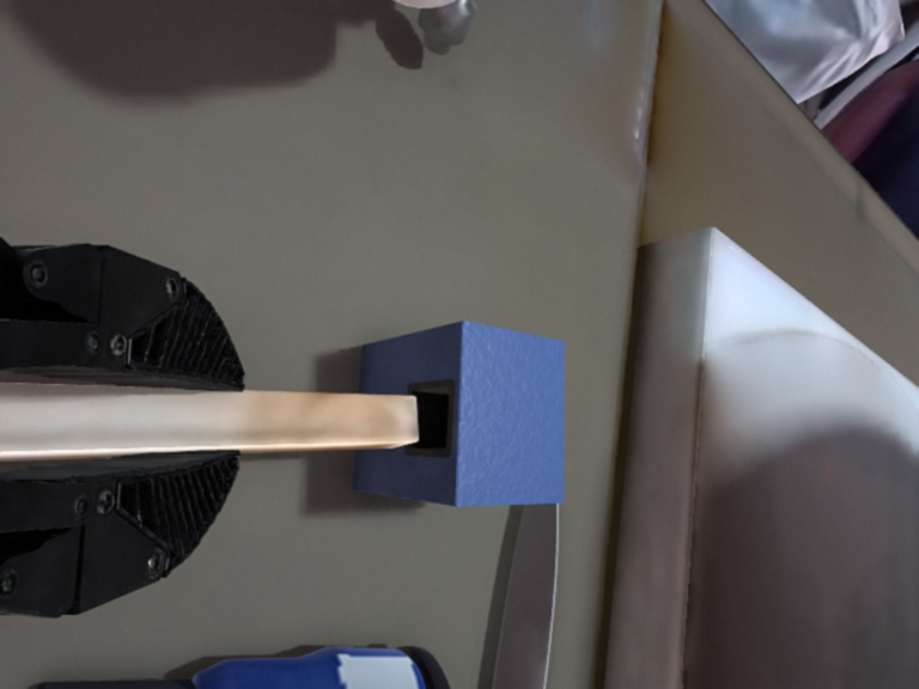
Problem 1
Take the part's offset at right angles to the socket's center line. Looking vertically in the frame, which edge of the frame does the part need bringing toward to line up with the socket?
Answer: The top edge
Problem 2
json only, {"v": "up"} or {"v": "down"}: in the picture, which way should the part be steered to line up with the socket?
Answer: {"v": "up"}
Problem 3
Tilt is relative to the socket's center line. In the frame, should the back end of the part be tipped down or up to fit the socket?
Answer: up
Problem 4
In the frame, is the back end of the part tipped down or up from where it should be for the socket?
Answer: down
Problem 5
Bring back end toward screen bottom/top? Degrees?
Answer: Toward screen top, 3°
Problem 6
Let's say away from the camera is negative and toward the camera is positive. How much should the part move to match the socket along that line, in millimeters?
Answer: +6 mm
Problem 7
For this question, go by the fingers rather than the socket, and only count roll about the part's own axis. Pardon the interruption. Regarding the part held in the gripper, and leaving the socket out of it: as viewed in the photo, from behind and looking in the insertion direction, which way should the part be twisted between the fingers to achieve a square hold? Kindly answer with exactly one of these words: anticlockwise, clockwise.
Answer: clockwise
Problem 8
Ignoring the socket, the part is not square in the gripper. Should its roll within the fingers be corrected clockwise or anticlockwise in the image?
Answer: Clockwise
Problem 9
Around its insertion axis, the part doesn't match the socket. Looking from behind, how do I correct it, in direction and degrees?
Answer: Clockwise by 9°
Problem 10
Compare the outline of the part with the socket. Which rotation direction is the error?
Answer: Counterclockwise
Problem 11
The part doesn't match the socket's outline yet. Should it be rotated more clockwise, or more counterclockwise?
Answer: It should be rotated more clockwise.
